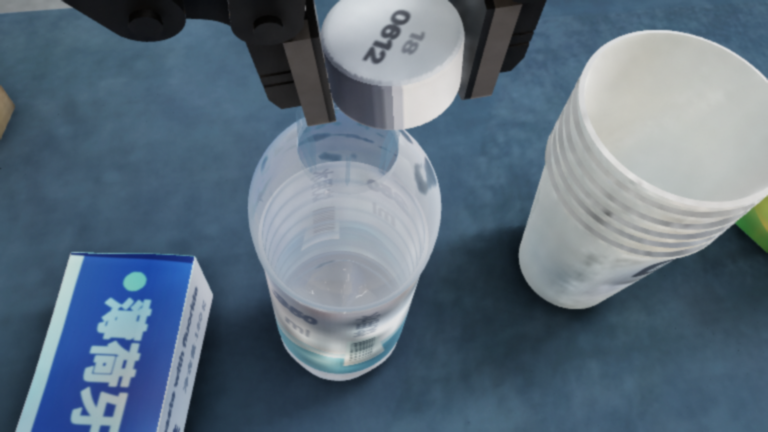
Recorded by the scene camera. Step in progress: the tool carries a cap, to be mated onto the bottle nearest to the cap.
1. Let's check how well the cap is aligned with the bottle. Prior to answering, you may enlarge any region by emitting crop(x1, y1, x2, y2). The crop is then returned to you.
crop(220, 0, 530, 310)
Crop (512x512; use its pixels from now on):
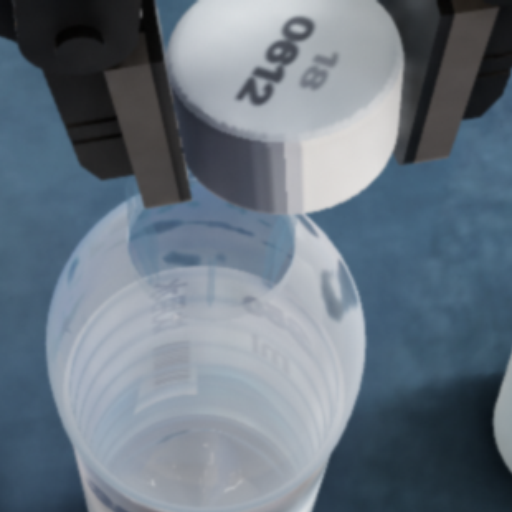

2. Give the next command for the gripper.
Tilt the cap's rear end 6.9° right, pivoting on its leading end. Shift the cap 10 mm left and 5 mm to the near side. Then push it straight on.

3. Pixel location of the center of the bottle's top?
[214, 187]

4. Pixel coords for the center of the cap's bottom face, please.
[287, 132]

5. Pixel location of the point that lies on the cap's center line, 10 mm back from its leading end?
[285, 81]

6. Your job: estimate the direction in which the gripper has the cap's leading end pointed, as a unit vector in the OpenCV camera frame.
[0.04, 0.50, 0.87]

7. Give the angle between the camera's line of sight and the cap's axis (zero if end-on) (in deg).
42.0

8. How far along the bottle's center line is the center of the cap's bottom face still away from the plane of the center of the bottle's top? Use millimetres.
7 mm

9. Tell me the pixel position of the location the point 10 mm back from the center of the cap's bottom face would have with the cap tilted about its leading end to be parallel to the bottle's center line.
[294, 83]

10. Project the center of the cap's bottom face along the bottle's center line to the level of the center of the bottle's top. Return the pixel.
[282, 165]

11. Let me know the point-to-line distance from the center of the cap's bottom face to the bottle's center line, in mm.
11
